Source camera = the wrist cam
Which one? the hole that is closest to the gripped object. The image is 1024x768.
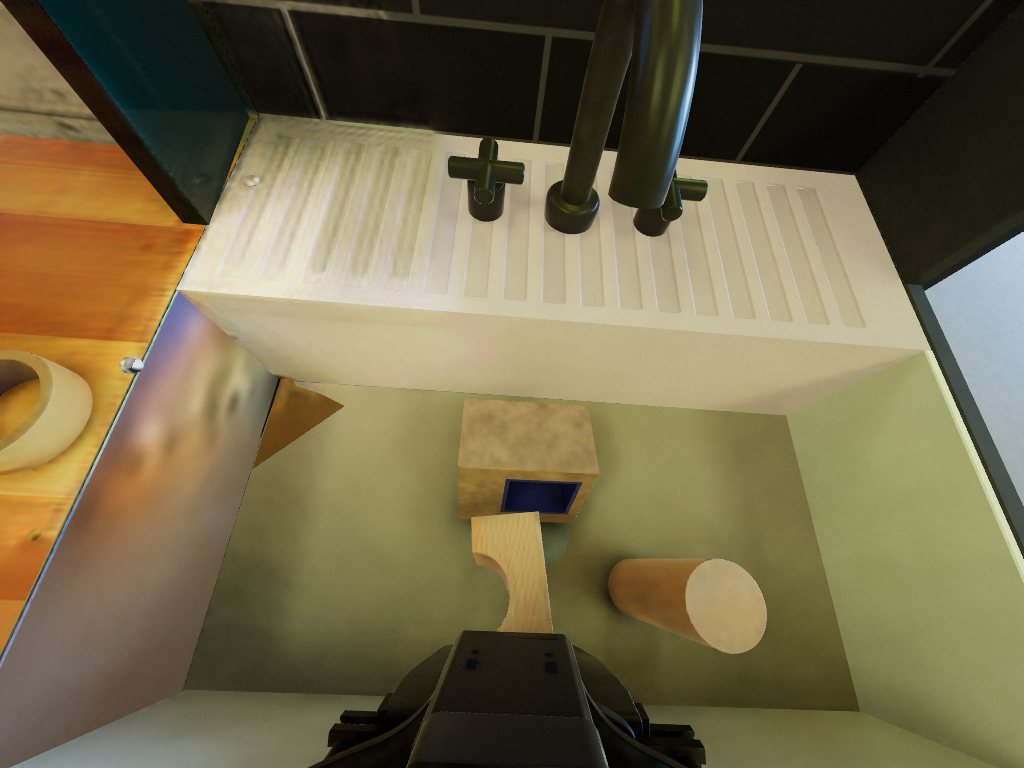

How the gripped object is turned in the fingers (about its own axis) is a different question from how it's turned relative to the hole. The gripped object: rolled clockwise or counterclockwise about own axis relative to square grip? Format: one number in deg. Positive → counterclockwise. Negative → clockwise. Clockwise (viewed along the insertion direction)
-1
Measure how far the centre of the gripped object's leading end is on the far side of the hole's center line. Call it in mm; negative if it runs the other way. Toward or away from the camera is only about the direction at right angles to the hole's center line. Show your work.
Leading end at (505, 523), hole at (538, 498)
Gap along the axis ≈ 14.5 mm
Pushed straight in, it lands at (505, 493)
Its miss has a component of 4.8 px toward the camera
Scale that way ≈ 0.95 px/mm
Offset = 4.8 / 0.95 = 5.1 mm
Answer: -5.1
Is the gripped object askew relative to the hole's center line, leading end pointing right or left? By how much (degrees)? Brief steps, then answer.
Leading end at (505, 523)
30 mm back along its center line: (510, 596)
If it were straight, that would be at (504, 595)
The difference has a component of 5.8 px right
At about 2.43 px/mm, that's 5.8 / 2.43 = 2.4 mm
Its rear end leans asin(2.4 / 30) = 5° that way, so its leading end points left
Answer: 5° left
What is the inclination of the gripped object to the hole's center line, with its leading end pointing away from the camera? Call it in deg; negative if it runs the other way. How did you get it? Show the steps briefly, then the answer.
Leading end at (505, 523)
30 mm back along its center line: (510, 596)
If it were straight, that would be at (504, 595)
The difference has a component of 2.7 px away from the camera
At about 0.67 px/mm, that's 2.7 / 0.67 = 4.0 mm
Its rear end leans asin(4.0 / 30) = 8° that way, so its leading end points toward the camera
Answer: -8
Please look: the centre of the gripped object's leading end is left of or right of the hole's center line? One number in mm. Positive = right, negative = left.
-16.2
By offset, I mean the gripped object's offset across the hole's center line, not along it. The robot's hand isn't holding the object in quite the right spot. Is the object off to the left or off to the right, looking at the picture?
It's off to the left.
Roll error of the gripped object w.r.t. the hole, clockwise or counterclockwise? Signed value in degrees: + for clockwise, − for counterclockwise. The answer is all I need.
-6
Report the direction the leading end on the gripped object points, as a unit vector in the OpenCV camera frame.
[-0.09, -0.82, 0.56]
